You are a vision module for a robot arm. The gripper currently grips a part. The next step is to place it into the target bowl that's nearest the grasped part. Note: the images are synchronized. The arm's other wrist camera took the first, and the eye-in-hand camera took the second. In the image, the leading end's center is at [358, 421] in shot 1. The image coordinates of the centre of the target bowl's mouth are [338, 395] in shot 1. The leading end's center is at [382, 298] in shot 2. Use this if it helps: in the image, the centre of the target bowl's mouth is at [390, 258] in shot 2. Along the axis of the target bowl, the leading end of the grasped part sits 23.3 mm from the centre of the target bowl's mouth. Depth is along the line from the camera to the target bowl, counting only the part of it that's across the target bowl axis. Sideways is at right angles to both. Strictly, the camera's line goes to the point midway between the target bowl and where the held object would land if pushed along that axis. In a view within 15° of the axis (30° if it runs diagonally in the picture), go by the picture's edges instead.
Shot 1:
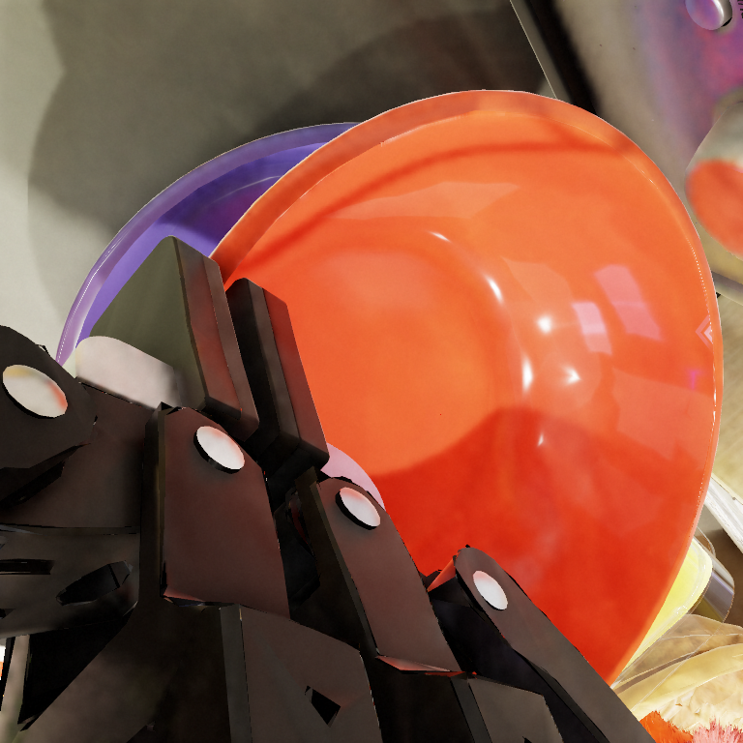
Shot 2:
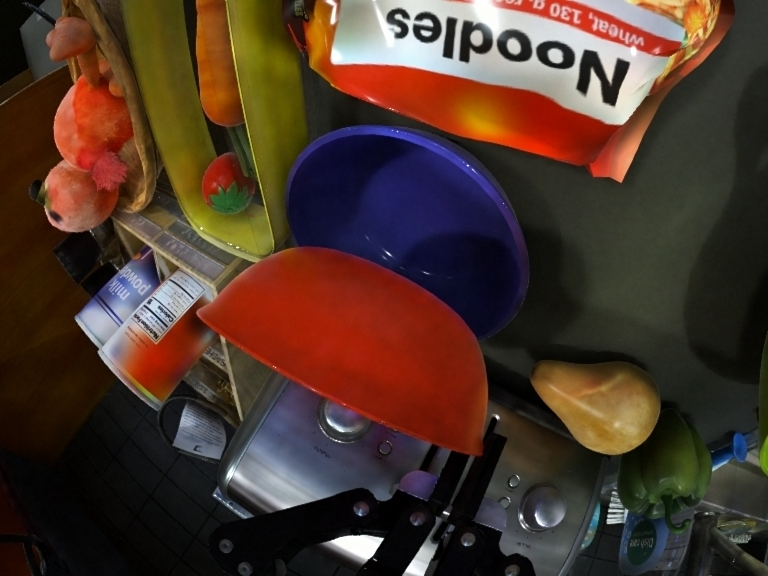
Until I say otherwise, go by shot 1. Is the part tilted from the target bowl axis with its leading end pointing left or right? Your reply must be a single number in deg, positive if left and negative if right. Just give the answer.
19
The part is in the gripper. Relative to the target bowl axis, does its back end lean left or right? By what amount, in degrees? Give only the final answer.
19 degrees right
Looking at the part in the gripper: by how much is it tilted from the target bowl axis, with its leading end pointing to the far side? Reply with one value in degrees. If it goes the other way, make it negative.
8
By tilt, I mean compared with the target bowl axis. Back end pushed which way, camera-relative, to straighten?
Away from the camera.
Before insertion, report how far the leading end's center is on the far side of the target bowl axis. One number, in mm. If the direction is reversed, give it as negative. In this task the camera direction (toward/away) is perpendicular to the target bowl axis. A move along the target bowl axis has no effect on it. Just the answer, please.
-8.1
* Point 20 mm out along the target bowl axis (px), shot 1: [363, 438]
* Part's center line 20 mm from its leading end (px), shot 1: [407, 446]
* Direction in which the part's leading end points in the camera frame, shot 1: [-0.55, -0.21, 0.81]
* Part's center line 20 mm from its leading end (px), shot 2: [363, 335]
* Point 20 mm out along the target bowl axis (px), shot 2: [372, 283]
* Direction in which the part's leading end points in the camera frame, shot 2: [0.43, -0.86, 0.28]
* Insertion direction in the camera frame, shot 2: [0.46, -0.67, 0.58]
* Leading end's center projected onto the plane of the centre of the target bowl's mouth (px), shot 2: [402, 267]
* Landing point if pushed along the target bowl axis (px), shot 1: [329, 372]
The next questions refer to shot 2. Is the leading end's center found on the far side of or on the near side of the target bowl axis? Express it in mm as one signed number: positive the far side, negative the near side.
0.7
